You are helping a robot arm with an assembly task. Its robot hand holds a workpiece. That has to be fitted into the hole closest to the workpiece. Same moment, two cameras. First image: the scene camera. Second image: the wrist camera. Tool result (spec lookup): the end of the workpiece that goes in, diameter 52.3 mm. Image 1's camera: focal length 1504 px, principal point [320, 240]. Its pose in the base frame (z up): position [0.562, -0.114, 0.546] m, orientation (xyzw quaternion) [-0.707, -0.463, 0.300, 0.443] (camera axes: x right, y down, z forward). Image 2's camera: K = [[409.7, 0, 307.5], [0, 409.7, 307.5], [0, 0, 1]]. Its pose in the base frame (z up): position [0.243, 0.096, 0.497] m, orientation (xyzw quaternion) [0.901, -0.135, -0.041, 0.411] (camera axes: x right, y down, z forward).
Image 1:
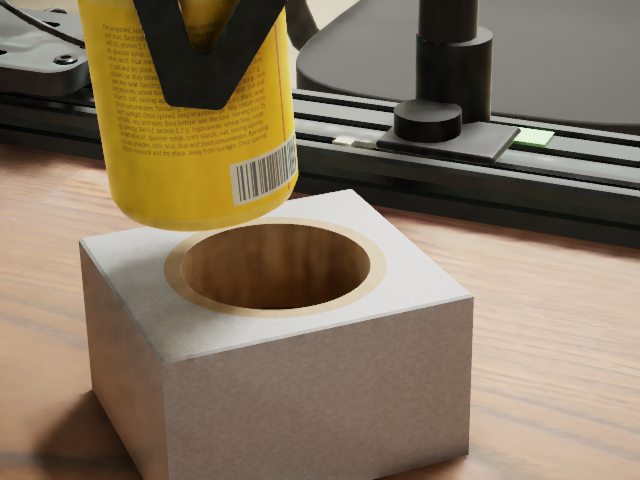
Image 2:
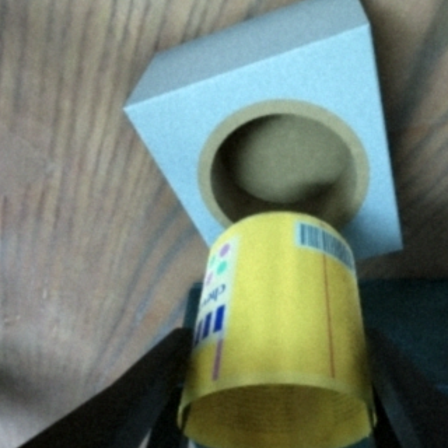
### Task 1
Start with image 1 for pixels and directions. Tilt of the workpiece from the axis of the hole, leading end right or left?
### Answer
right

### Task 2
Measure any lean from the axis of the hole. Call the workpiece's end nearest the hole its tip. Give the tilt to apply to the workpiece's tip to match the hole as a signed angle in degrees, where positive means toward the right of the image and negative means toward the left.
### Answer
-4°

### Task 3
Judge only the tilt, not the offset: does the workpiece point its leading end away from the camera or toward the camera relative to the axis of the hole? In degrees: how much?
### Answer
1 deg toward

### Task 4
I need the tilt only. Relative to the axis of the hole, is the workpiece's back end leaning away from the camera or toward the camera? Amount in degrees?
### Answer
1 deg away

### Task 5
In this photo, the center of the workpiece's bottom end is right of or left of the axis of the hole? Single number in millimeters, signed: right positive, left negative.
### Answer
-18

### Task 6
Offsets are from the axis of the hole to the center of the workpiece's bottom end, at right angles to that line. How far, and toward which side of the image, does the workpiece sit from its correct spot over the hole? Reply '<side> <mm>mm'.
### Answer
left 18mm
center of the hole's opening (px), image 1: [275, 264]
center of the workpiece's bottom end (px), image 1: [206, 198]
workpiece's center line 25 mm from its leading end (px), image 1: [195, 110]
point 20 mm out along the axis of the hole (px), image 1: [273, 197]
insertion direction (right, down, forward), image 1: [0.01, 0.90, 0.43]
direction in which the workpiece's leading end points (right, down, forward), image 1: [0.08, 0.90, 0.42]
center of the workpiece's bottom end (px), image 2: [282, 259]
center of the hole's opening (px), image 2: [284, 185]
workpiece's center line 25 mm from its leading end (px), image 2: [280, 314]
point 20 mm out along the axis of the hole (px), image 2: [284, 218]
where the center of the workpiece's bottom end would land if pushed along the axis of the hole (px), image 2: [282, 225]
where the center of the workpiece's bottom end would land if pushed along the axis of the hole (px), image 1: [210, 265]

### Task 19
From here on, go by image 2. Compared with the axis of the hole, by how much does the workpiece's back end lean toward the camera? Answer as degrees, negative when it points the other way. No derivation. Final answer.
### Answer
-4

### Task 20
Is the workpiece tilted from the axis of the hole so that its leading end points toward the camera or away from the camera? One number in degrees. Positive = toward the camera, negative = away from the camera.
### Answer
4
